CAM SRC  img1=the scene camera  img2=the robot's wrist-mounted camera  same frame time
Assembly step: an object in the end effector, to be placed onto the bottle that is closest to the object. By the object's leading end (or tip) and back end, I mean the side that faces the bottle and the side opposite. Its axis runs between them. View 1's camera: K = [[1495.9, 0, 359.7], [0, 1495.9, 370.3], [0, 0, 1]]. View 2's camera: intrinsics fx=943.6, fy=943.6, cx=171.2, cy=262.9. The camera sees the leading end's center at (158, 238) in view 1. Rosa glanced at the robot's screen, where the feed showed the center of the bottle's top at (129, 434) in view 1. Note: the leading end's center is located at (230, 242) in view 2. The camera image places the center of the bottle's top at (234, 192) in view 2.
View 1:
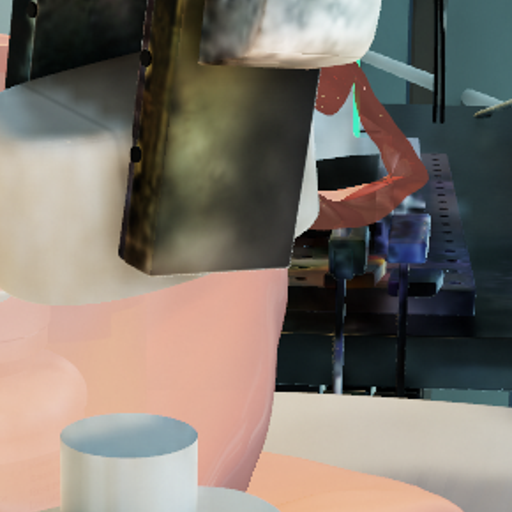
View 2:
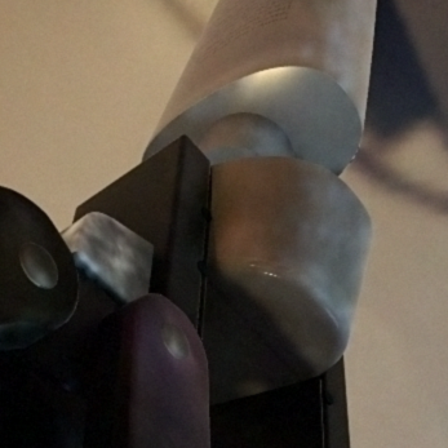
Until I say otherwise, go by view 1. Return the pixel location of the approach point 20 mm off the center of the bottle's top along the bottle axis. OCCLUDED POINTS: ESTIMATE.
(130, 287)
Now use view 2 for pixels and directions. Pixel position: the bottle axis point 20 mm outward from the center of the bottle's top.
(216, 254)
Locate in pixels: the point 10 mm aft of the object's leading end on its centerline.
(213, 290)
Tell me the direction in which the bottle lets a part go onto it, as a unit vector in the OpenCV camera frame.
[0.20, -0.56, 0.80]
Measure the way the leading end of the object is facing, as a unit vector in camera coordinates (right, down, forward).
[0.29, -0.71, 0.64]
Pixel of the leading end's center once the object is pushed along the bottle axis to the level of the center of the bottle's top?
(252, 163)
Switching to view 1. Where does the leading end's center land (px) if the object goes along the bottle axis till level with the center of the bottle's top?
(156, 420)
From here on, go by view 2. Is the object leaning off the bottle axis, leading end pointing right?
yes
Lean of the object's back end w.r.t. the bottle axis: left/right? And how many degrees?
3 degrees left
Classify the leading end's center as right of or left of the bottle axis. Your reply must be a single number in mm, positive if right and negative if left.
1.6
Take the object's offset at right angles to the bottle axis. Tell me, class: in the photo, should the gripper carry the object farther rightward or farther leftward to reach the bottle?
It should carry it farther leftward.
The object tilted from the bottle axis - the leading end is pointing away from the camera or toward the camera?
toward
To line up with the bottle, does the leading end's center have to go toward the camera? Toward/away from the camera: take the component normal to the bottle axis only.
no
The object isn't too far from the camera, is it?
No, it isn't.
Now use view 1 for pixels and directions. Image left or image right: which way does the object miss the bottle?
Image right
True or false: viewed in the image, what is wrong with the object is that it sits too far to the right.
True
